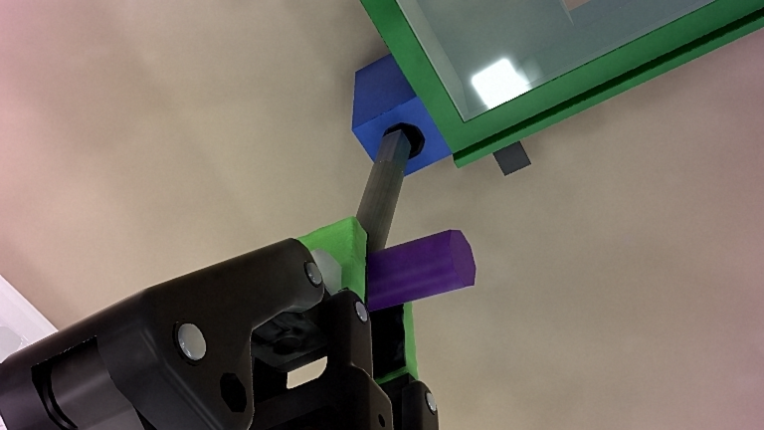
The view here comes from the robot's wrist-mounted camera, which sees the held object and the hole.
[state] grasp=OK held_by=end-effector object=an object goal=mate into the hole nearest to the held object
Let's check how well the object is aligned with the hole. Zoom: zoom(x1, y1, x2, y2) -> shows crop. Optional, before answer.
zoom(350, 100, 460, 210)
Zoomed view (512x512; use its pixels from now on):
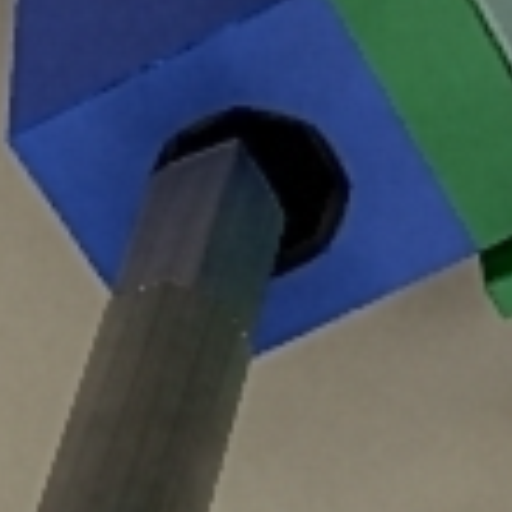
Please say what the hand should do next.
Tilt the object's rear end 11 degrees right and 4 degrees closer to the camera, pivoting on its leading end. Shift the object 2 mm right and 4 mm farther from the camera. Then guide it straight in.
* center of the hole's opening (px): (247,196)
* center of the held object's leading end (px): (224,178)
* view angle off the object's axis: 36 degrees
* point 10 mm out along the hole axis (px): (251,262)
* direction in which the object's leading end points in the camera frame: [0.19, -0.65, 0.74]
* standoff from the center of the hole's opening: 4 mm
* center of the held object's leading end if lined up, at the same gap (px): (249,221)
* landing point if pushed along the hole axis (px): (223,153)
